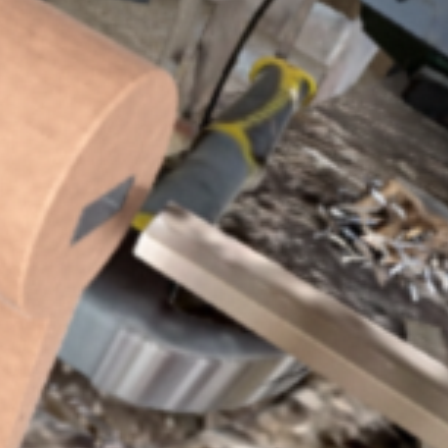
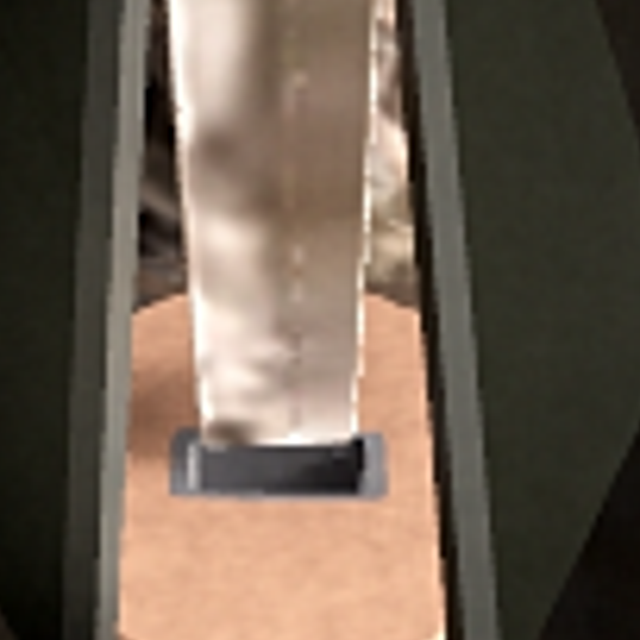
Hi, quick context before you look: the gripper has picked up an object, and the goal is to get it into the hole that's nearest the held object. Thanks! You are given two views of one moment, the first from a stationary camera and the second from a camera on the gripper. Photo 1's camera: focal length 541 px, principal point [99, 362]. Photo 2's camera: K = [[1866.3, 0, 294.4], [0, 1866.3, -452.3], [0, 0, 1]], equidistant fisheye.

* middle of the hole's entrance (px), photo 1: [104, 209]
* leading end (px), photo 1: [149, 224]
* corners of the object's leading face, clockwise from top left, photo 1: [138, 227], [170, 198], [159, 221], [127, 251]
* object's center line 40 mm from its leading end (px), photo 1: [409, 386]
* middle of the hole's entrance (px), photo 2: [278, 464]
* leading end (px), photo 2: [277, 428]
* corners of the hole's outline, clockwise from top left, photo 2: [191, 435], [365, 437], [367, 493], [189, 491]
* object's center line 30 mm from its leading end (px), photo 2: [272, 128]
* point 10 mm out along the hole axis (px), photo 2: [280, 383]
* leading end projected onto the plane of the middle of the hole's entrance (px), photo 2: [276, 483]
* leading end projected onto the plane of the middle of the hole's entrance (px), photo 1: [108, 198]
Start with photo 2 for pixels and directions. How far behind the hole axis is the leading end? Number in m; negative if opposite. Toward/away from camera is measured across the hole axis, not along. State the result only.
-0.0017
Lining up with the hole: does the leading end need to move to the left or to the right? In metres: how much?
right, 0.0001 m
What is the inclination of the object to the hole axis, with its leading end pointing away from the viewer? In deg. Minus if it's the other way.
0
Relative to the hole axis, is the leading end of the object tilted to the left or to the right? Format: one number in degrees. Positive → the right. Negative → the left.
1
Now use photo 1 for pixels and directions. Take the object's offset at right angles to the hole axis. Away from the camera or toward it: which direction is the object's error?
Toward the camera.
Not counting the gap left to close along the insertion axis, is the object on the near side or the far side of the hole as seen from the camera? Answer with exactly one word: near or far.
near
